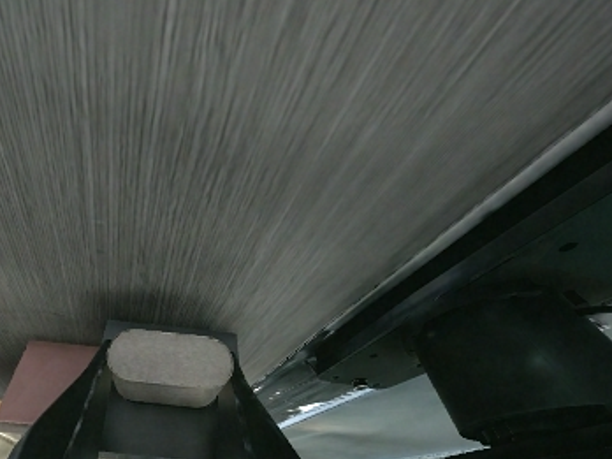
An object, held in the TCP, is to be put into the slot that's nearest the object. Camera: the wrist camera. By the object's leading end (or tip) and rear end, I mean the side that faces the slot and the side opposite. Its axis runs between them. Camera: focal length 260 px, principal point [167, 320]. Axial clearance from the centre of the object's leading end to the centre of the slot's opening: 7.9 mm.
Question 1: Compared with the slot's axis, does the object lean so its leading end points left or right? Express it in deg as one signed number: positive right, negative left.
0
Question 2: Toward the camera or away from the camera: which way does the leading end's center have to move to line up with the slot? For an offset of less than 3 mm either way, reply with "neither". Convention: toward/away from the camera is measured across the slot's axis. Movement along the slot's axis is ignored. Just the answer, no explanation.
neither
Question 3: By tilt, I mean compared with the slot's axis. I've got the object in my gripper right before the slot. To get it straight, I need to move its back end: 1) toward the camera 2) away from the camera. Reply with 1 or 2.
2
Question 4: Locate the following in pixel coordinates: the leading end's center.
[166, 381]
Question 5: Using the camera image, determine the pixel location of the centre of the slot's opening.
[167, 383]
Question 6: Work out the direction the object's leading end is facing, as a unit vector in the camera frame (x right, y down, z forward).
[-0.05, 0.53, 0.85]
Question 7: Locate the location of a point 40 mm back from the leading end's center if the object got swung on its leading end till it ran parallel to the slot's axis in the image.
[170, 354]
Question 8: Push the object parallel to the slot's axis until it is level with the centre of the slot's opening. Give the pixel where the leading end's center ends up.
[165, 385]
